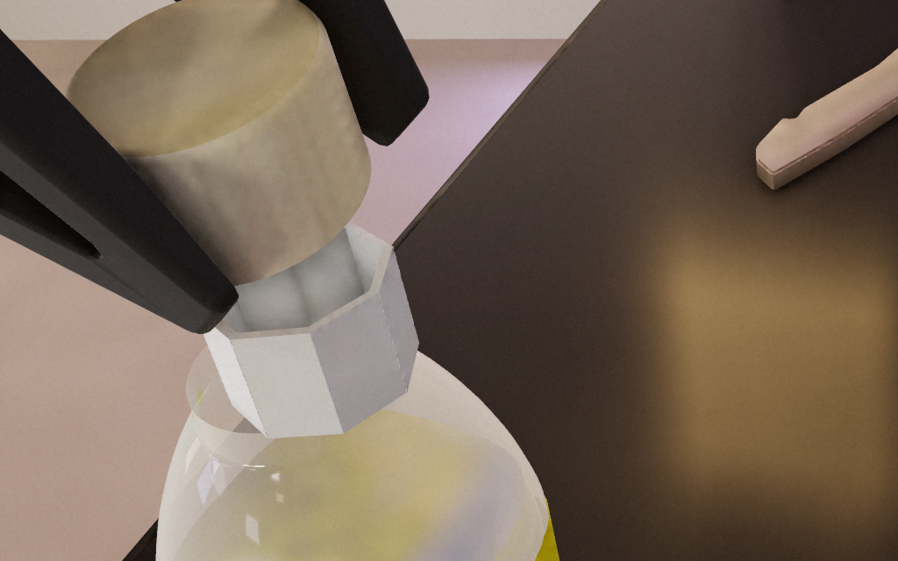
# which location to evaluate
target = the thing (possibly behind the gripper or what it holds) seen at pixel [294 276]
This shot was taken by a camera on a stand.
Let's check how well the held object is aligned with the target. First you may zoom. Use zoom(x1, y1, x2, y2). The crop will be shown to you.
zoom(60, 0, 510, 450)
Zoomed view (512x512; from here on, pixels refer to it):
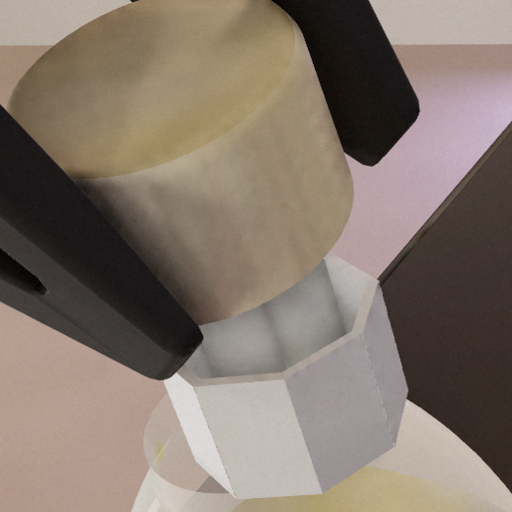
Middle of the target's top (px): (267, 314)
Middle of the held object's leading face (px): (214, 220)
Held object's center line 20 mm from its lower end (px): (147, 80)
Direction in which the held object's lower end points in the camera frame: [0.22, 0.68, 0.70]
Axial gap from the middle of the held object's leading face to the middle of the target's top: 14 mm
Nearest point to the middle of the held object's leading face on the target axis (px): (233, 216)
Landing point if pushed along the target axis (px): (248, 319)
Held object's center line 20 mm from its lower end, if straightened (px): (158, 61)

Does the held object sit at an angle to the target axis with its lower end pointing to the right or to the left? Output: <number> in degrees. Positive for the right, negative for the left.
5

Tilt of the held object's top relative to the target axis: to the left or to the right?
Left

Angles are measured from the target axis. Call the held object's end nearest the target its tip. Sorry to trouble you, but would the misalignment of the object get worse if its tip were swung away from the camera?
Yes

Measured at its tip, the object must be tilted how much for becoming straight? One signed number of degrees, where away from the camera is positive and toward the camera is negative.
-10°

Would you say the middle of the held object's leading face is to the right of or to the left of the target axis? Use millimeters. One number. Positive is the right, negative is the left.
-2

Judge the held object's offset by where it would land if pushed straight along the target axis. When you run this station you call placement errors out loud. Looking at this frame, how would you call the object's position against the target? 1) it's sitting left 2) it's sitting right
1
